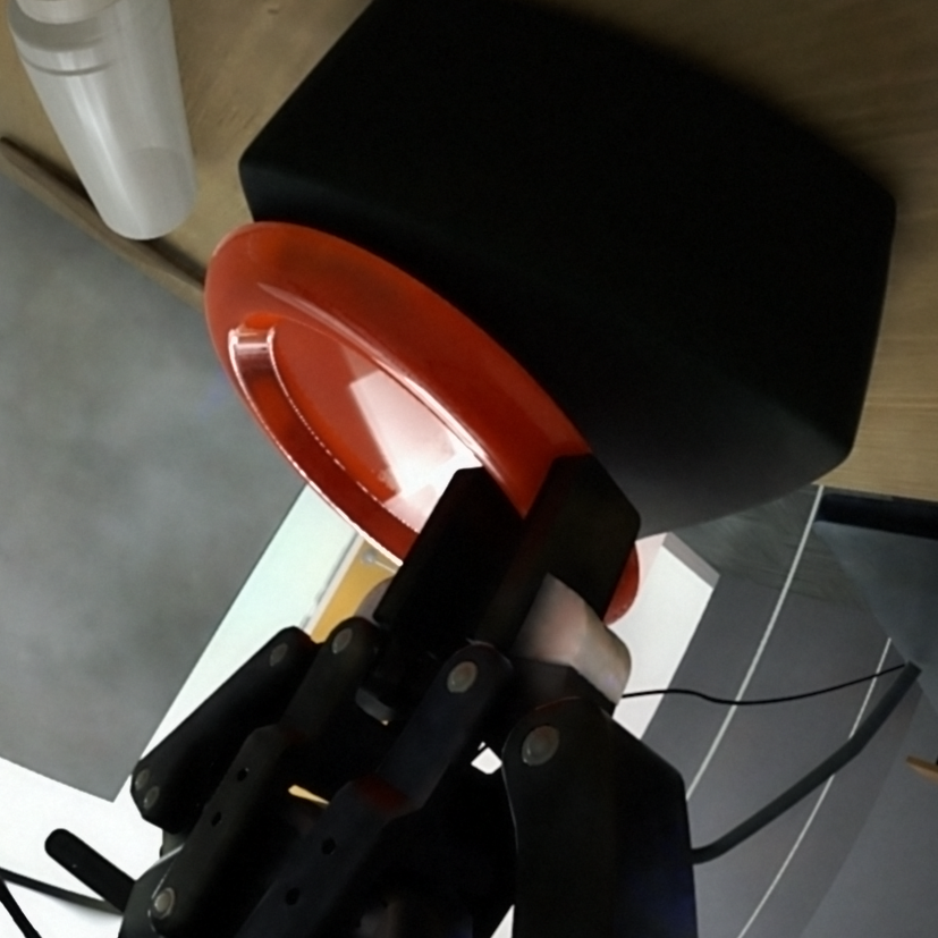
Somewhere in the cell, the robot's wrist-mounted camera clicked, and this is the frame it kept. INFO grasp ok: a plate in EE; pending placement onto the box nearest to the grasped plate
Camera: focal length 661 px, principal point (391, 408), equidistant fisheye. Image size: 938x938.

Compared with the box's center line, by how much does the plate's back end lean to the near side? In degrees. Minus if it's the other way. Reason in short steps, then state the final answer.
If it were straight, the plate would be seen about 81° from end-on
It's seen about 70° from end-on
Its back end leans 81 - 70 = 11° to the near side, so its leading end points to the far side
Final answer: +11
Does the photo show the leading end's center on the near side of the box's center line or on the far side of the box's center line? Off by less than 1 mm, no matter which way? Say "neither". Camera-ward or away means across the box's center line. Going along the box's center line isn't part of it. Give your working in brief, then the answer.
Leading end at (402, 450), box at (496, 413)
Gap along the axis ≈ 22.4 mm
Pushed straight on, it lands at (441, 381)
Its miss has a component of 2.4 px to the near side
Scale that way ≈ 0.98 px/mm
Offset = 2.4 / 0.98 = 2.4 mm
Final answer: Near side
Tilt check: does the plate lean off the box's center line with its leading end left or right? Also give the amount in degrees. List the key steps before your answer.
Leading end at (402, 450)
10 mm back along its center line: (379, 475)
If it were straight, that would be at (385, 481)
The difference has a component of 8.0 px left
At about 3.7 px/mm, that's 8.0 / 3.7 = 2.2 mm
Its back end leans asin(2.2 / 10) = 13° that way, so its leading end points right
Final answer: Right, 13°
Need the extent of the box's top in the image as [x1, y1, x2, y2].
[198, 132, 891, 546]
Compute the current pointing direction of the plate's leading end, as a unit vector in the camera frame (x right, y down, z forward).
[0.65, -0.66, 0.38]
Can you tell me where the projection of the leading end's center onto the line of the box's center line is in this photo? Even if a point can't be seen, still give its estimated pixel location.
(459, 482)
